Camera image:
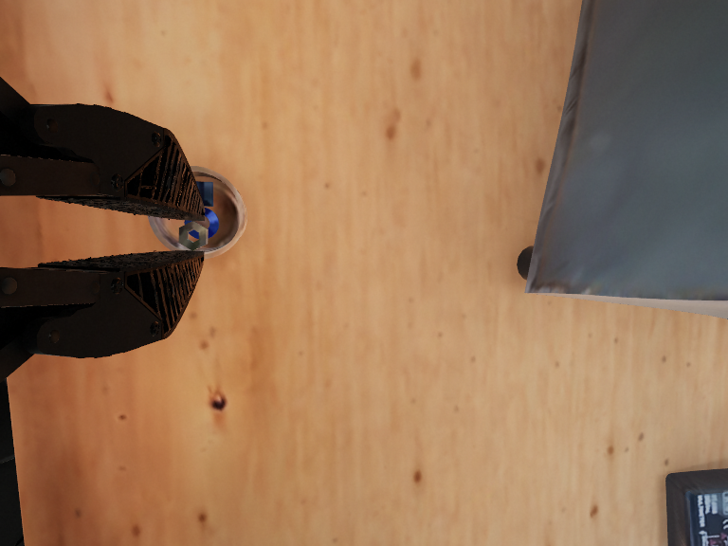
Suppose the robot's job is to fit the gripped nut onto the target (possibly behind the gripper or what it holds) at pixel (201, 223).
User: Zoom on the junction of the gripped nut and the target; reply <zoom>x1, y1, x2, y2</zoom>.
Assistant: <zoom>160, 180, 260, 280</zoom>
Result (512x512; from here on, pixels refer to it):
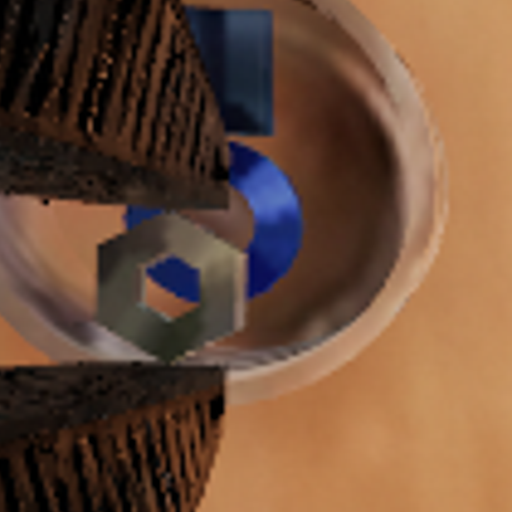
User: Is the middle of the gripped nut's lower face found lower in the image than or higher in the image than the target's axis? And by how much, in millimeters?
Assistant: 6.1 mm lower
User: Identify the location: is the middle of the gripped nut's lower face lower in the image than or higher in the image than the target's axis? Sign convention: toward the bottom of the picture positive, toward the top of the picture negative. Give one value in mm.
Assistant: 6.1
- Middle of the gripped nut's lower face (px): [177, 286]
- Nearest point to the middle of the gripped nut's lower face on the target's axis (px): [169, 215]
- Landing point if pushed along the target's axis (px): [219, 286]
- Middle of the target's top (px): [211, 221]
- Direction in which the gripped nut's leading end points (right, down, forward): [-0.19, -0.08, 0.98]
